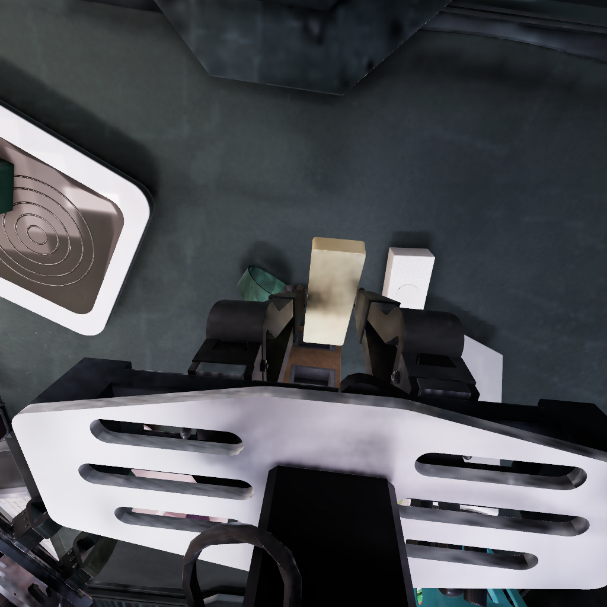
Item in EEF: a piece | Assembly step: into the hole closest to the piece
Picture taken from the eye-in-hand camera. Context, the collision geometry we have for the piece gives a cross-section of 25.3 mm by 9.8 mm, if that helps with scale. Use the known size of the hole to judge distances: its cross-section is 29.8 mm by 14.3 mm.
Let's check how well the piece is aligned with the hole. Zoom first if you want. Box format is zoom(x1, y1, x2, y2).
zoom(200, 240, 450, 490)
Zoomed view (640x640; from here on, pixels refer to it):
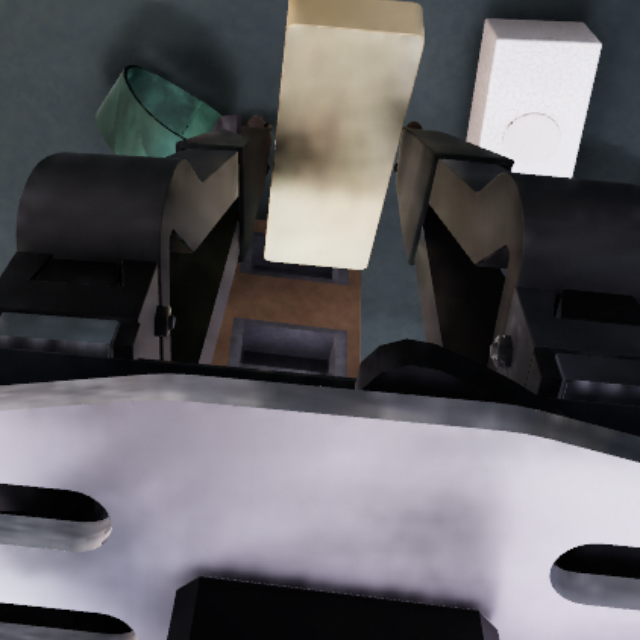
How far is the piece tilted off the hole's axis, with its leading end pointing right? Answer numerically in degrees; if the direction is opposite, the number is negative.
1
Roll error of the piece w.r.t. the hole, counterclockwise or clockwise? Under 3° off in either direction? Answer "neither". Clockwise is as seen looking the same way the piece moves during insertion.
neither
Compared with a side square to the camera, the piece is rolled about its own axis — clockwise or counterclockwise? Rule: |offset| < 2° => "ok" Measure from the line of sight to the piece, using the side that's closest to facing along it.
Counterclockwise
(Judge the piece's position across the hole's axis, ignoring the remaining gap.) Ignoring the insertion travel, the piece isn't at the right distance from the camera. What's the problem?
It's too close to the camera.
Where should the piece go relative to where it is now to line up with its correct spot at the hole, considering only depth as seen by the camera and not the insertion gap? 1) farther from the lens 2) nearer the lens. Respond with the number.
1
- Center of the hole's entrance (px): [288, 348]
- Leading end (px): [315, 249]
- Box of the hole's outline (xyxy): [239, 323, 336, 374]
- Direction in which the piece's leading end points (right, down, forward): [-0.06, 0.66, 0.75]
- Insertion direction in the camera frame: [-0.08, 0.65, 0.75]
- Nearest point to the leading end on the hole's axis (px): [316, 217]
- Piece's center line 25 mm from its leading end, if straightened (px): [329, 186]
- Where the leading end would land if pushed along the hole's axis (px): [288, 377]
